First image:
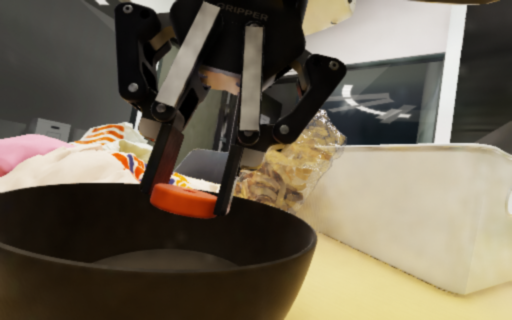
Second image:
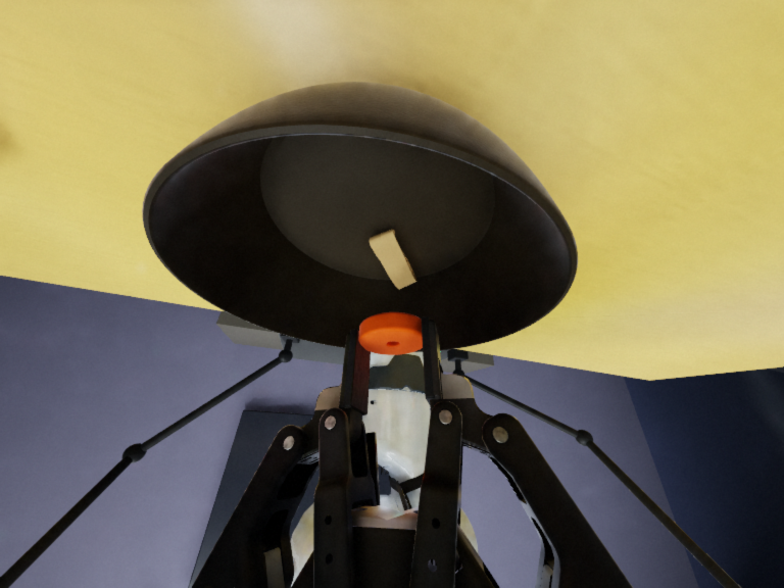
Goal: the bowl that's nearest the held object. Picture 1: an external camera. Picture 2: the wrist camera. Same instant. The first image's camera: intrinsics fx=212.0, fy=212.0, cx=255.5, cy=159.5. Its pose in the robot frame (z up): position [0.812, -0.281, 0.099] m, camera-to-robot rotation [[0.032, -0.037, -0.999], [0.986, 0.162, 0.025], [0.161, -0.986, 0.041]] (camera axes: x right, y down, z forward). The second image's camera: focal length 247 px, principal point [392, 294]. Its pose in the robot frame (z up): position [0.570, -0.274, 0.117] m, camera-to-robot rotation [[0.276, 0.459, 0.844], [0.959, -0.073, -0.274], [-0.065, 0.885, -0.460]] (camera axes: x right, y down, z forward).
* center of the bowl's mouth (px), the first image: [182, 205]
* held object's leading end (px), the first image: [184, 209]
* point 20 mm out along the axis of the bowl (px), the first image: [188, 174]
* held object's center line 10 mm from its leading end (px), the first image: [189, 191]
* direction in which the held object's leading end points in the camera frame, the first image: [-0.26, 0.96, -0.11]
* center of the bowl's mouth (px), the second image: [368, 308]
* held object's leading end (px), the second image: [392, 326]
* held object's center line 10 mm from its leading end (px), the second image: [393, 344]
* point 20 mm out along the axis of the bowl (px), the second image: [363, 348]
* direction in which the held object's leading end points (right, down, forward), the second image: [-0.01, -0.84, 0.54]
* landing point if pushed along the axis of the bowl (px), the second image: [393, 322]
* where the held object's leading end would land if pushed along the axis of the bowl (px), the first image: [183, 213]
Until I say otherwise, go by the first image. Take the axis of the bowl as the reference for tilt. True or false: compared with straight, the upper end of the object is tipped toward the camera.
False
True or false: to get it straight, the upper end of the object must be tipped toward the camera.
True
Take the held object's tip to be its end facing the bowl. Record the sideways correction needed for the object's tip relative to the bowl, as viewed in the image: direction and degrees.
Right, 7°
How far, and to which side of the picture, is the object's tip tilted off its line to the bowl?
7° to the left
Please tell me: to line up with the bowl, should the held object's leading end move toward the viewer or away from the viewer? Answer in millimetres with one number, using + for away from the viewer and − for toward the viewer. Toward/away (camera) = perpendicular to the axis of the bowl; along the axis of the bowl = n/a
21.4
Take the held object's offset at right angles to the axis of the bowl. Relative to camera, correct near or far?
Far
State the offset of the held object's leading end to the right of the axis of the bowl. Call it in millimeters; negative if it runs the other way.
1.3
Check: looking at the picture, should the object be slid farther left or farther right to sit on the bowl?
Farther left
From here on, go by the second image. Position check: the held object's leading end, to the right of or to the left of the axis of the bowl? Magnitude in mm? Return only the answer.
right, 13.5 mm
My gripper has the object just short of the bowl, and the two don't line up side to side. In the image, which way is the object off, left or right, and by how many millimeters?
Right, 13.5 mm
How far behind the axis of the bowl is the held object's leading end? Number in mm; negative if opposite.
16.7
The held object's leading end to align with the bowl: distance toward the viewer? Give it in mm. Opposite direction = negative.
16.7
